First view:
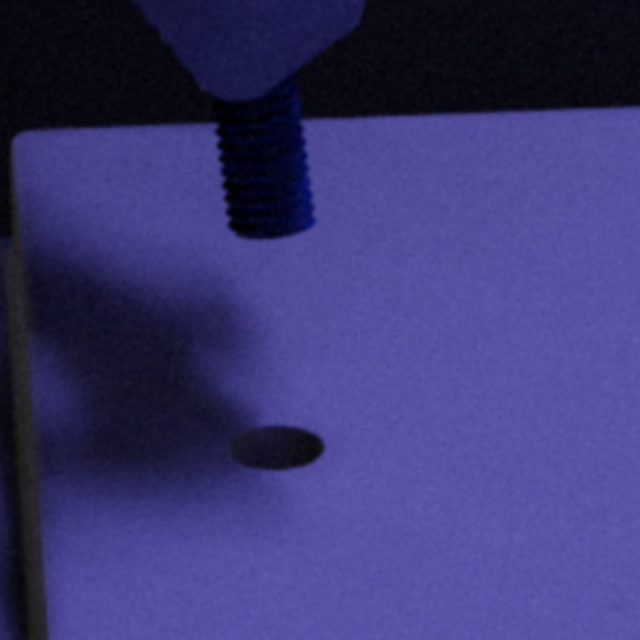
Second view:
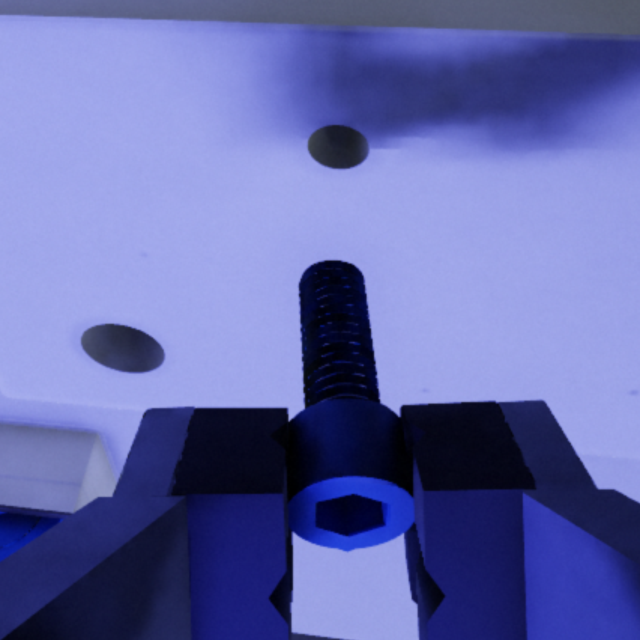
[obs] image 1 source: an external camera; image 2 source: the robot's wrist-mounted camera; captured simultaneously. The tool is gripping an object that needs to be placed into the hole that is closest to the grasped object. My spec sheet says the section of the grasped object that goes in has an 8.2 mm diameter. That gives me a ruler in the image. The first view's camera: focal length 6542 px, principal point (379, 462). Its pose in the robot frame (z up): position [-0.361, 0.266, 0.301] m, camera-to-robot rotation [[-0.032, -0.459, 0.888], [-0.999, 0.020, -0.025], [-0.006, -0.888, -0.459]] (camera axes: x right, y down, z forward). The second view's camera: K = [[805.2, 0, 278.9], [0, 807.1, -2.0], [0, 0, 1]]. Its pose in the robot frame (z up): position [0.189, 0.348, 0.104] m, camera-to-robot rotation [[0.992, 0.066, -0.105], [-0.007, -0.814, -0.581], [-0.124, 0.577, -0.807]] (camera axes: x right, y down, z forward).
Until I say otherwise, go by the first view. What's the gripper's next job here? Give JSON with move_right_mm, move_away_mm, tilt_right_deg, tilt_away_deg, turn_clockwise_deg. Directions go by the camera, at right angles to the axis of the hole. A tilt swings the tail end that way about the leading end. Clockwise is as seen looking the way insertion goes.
{"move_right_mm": 0.0, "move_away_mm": -0.6, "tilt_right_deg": 6, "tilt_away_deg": -7, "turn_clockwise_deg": 0}
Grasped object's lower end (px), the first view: (272, 226)
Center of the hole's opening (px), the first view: (275, 446)
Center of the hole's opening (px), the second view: (338, 148)
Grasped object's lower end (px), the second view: (331, 279)
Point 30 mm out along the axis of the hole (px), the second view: (321, 333)
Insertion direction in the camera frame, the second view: [0.12, -0.58, 0.81]
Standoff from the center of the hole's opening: 22.6 mm
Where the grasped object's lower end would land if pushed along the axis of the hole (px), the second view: (342, 148)
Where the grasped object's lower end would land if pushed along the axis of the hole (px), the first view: (275, 443)
